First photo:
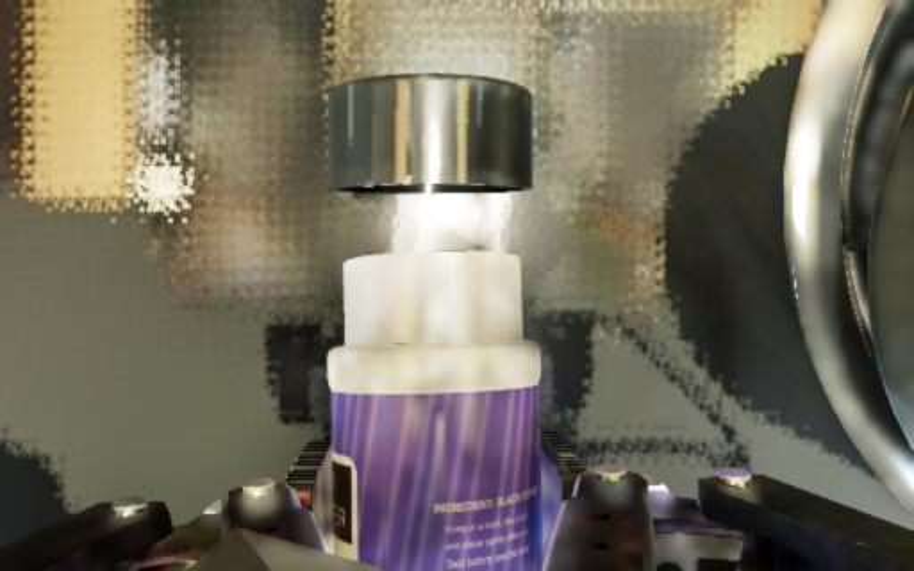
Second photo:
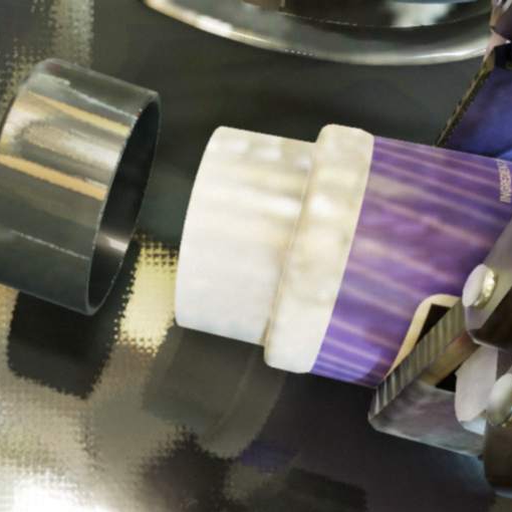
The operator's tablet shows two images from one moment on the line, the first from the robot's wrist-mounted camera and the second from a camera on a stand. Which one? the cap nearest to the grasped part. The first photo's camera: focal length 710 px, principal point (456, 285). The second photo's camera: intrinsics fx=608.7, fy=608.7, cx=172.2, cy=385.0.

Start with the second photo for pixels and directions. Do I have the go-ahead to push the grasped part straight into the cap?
Not yet. Swing the grasped part's back end 7° down in the image and 7° farther from the camera, pivoting on its leading end. Shift the grasped part 1.2 mm down in the image and 1.3 mm farther from the camera. Then push it straight in.
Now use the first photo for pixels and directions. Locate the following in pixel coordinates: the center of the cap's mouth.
(431, 189)
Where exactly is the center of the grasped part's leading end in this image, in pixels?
(432, 261)
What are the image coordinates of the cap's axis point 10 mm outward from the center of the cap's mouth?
(431, 235)
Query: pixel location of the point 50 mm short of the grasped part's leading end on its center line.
(437, 494)
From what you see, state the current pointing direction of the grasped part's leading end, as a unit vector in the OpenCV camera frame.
[-0.03, -1.00, 0.08]
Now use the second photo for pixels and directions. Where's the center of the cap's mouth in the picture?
(124, 210)
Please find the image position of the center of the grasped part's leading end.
(200, 230)
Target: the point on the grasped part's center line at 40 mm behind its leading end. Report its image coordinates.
(406, 275)
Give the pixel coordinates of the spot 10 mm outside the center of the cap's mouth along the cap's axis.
(171, 226)
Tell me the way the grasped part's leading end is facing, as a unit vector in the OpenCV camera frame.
[-0.96, -0.25, 0.14]
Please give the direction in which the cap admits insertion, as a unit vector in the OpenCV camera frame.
[-0.94, -0.33, 0.00]
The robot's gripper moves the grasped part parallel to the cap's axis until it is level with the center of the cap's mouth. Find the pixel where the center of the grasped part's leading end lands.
(125, 203)
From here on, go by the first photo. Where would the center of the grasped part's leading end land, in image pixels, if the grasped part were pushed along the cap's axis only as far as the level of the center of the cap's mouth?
(432, 189)
